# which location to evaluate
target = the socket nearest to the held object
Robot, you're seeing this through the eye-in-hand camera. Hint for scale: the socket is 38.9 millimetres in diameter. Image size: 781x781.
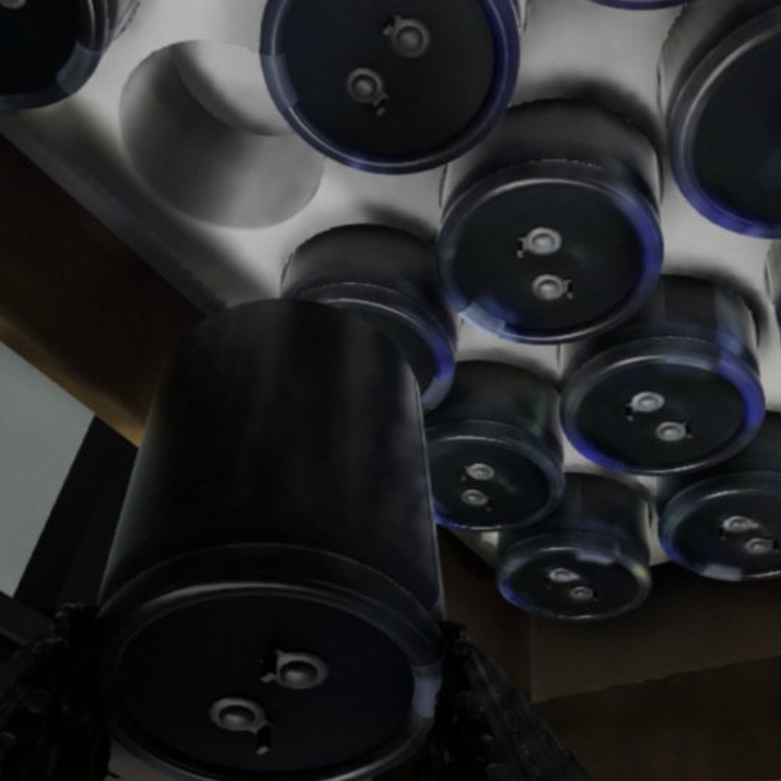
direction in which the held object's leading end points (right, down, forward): [0.01, -0.62, 0.78]

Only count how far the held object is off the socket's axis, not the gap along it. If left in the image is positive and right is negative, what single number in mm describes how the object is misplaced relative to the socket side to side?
-24.9 mm

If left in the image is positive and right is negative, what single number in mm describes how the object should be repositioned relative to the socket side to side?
+24.9 mm
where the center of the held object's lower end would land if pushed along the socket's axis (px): [353, 170]

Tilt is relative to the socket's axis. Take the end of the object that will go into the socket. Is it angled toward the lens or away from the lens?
Away from the lens

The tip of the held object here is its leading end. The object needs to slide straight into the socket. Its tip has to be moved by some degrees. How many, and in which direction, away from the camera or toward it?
15 degrees, toward the camera.
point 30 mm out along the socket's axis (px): [175, 244]
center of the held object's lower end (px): [289, 409]
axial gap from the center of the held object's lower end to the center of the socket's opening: 59.9 mm
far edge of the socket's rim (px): [198, 221]

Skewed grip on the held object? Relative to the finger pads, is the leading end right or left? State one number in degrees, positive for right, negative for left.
-1
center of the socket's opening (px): [220, 143]
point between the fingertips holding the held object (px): [270, 660]
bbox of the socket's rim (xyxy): [118, 41, 323, 229]

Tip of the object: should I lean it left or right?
Right.

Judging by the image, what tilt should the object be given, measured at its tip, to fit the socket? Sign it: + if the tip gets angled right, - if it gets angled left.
5°
